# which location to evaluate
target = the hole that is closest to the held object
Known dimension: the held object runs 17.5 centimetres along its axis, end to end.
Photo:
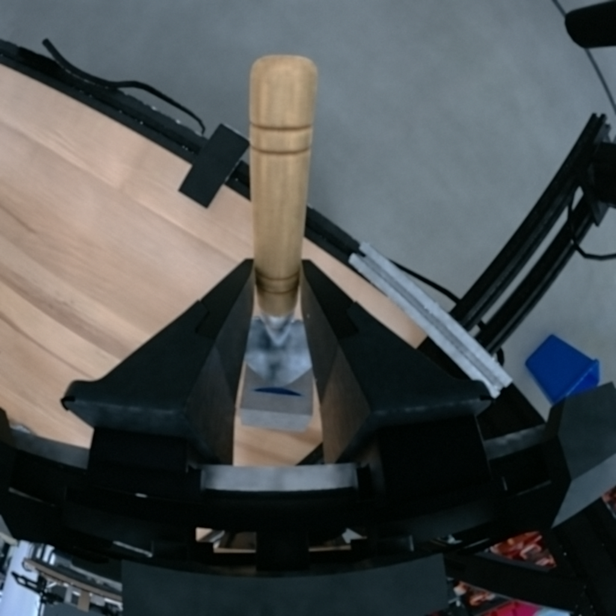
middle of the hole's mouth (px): (277, 390)
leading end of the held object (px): (278, 386)
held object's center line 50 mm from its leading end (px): (278, 343)
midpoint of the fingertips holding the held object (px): (277, 263)
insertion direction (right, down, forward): [-0.17, 0.63, 0.75]
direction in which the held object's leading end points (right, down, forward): [-0.08, 0.64, 0.76]
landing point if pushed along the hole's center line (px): (276, 394)

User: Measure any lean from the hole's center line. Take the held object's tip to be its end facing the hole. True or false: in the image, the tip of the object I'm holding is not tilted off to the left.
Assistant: True

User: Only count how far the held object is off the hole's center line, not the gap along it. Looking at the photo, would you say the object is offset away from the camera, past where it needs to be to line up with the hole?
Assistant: No
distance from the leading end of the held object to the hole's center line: 3.1 mm
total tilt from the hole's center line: 5.2°
